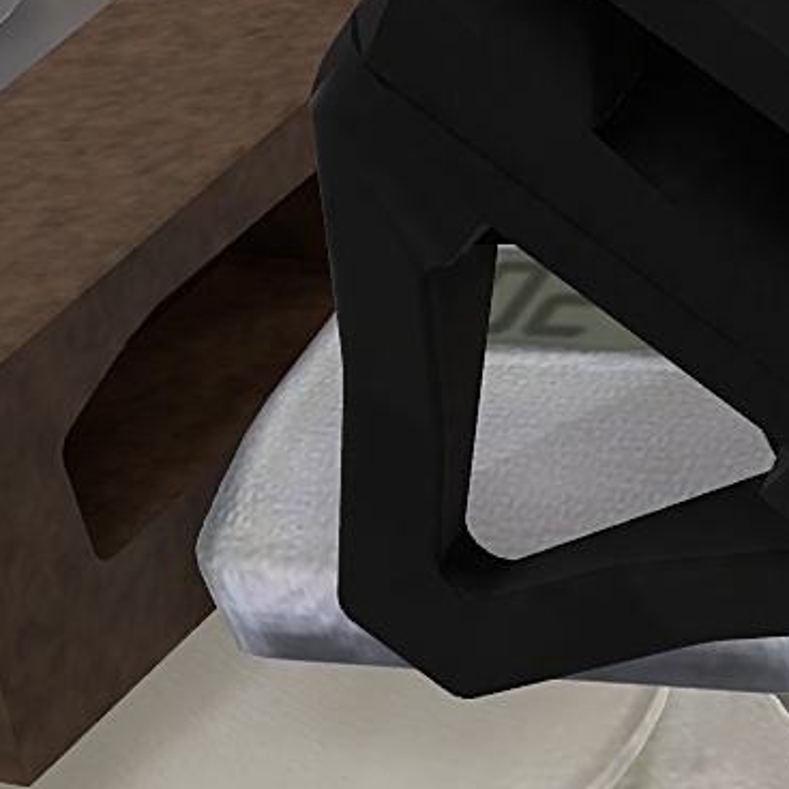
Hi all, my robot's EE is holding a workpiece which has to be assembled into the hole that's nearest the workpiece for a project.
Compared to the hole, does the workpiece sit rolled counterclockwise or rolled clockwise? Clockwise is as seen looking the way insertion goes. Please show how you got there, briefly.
Across its leading end, its midline runs from (299, 341) to (350, 485)
Matched to the hole, that would run from (304, 335) to (345, 491)
So it's rolled about 7° counterclockwise
Answer: counterclockwise

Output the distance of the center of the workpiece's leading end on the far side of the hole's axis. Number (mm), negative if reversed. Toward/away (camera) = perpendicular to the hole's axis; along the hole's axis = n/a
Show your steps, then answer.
Leading end at (325, 413), hole at (241, 335)
Gap along the axis ≈ 4.8 mm
Pushed straight in, it lands at (282, 408)
Its miss has a component of 49.9 px to the far side
Scale that way ≈ 6.28 px/mm
Offset = 49.9 / 6.28 = 7.9 mm
Answer: +7.9

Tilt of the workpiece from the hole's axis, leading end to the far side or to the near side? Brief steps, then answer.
Leading end at (325, 413)
30 mm back along its center line: (615, 428)
If it were straight, that would be at (605, 450)
The difference has a component of 8.4 px to the far side
At about 5.86 px/mm, that's 8.4 / 5.86 = 1.4 mm
Its back end leans asin(1.4 / 30) = 3° that way, so its leading end points to the near side
Answer: near side

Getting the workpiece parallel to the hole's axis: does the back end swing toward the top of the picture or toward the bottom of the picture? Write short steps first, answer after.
Leading end at (325, 413)
30 mm back along its center line: (615, 428)
If it were straight, that would be at (605, 450)
The difference has a component of 23.1 px toward the top of the picture
At about 11.35 px/mm, that's 23.1 / 11.35 = 2.0 mm
Its back end leans asin(2.0 / 30) = 4° that way, so its leading end points toward the bottom of the picture
Answer: down
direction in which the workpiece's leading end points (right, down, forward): [-0.86, -0.05, 0.50]
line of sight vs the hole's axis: 55°
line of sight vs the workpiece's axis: 59°
